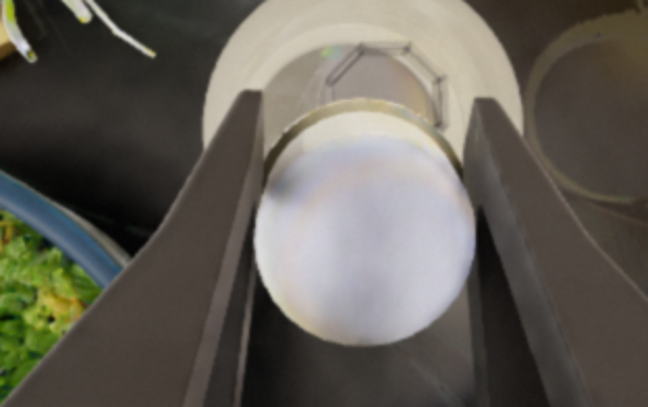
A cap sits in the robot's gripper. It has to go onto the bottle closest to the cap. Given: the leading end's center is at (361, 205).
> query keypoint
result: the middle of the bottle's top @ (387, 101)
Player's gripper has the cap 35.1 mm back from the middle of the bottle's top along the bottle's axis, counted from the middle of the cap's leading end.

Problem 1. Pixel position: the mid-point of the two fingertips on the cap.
(366, 120)
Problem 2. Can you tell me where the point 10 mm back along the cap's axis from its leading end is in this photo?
(364, 223)
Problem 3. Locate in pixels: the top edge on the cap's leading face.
(363, 98)
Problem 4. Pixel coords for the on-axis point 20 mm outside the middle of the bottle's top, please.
(396, 94)
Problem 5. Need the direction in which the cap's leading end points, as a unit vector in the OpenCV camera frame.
[-0.06, -0.04, 1.00]
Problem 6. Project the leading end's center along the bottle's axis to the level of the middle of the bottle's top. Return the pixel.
(353, 197)
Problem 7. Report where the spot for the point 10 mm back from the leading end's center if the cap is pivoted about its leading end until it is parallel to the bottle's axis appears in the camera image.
(364, 208)
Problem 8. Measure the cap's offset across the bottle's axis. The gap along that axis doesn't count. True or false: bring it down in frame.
False
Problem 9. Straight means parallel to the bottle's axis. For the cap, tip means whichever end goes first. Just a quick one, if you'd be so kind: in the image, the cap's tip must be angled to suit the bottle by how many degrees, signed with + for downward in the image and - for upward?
+12.3°
